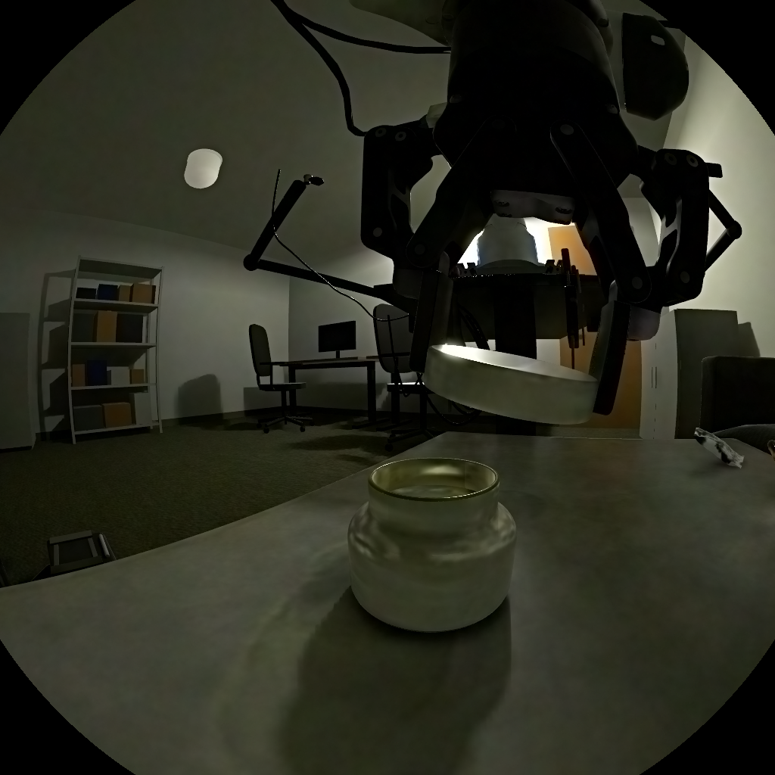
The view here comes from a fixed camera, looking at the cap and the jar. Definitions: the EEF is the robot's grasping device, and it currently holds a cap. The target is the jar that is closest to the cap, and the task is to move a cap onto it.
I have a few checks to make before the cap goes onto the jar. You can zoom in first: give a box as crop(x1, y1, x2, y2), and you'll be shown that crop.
crop(320, 220, 760, 660)
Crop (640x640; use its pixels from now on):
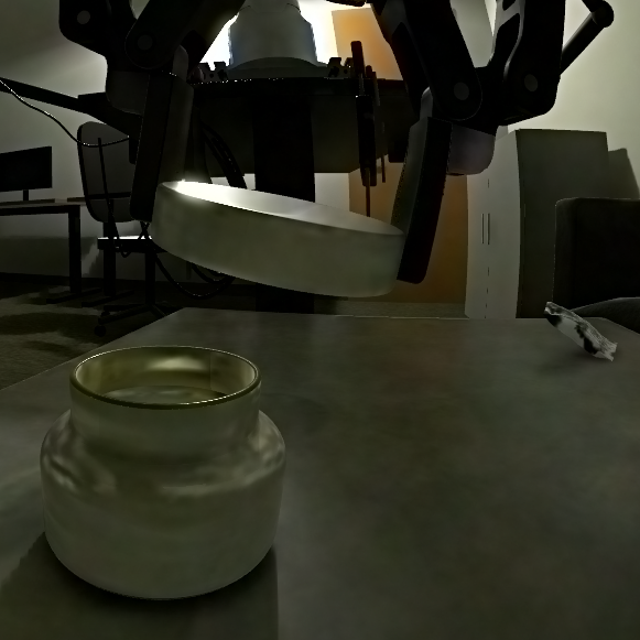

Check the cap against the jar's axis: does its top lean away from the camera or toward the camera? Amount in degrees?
8.3° toward

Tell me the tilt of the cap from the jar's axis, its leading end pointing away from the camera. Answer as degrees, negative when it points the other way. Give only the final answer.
8.3

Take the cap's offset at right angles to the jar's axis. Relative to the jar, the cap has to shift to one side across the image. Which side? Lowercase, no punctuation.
left

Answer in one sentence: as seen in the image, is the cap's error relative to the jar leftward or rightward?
Its error is rightward.

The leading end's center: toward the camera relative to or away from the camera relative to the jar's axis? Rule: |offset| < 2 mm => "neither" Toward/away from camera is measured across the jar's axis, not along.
Toward

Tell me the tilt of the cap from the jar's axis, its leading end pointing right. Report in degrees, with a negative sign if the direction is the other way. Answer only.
-10.7

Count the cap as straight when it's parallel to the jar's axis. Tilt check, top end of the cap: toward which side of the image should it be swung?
Left
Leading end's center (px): [273, 254]
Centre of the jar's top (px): [165, 369]
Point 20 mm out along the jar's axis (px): [165, 306]
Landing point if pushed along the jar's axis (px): [267, 393]
